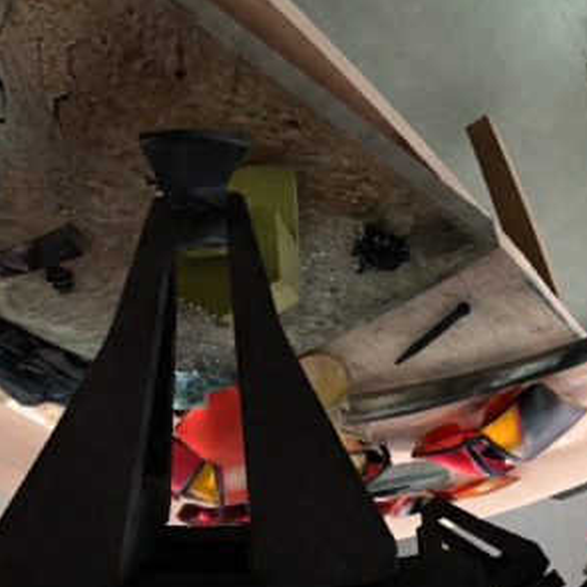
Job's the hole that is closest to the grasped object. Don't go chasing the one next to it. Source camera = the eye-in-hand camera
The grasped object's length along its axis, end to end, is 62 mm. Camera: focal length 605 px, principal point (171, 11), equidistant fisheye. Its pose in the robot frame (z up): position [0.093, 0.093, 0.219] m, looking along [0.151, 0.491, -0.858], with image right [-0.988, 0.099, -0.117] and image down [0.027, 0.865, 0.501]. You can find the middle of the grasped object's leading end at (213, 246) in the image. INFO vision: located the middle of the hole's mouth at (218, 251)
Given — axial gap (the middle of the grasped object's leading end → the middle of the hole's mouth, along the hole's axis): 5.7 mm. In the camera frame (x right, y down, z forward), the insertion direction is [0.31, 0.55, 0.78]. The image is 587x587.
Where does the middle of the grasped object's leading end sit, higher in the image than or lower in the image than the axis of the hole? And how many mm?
Higher, 0.1 mm
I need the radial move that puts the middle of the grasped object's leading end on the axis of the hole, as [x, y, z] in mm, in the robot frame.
[0.0, 0.0, 0.1]
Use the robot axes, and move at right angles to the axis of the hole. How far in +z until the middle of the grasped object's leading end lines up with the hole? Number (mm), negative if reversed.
0.1
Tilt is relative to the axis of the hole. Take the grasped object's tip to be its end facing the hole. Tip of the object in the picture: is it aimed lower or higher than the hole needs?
lower
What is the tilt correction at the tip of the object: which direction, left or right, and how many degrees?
Right, 11.3°
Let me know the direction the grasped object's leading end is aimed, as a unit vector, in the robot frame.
[0.02, 0.94, -0.35]
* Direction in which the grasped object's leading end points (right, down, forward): [0.11, 0.64, 0.76]
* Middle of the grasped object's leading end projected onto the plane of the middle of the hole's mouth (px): (218, 250)
